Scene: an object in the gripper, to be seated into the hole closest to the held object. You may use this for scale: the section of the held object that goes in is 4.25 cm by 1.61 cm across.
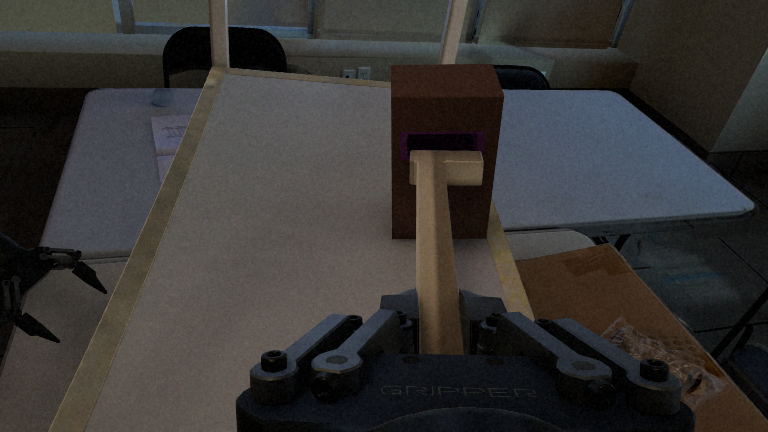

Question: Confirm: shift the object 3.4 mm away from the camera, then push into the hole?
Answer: Not yet. That move goes the wrong way. Tilt the object's back end 7.4 deg away from the camera, pivoting on its leading end. Move the object 3.4 mm toward the camera. Then push it straight in.

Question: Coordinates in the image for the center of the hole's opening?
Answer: [442, 145]

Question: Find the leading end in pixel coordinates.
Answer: [445, 162]

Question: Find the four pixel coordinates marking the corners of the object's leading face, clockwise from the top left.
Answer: [410, 149], [481, 150], [479, 174], [409, 173]

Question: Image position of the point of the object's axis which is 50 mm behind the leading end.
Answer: [449, 202]

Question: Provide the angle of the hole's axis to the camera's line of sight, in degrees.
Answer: 30.9 deg

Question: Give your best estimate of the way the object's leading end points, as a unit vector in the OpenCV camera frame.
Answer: [0.05, -0.51, 0.86]

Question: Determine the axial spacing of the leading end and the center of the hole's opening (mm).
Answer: 13.4 mm

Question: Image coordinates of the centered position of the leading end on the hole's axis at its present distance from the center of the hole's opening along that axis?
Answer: [443, 157]

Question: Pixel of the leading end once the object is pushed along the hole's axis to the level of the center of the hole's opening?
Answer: [443, 150]
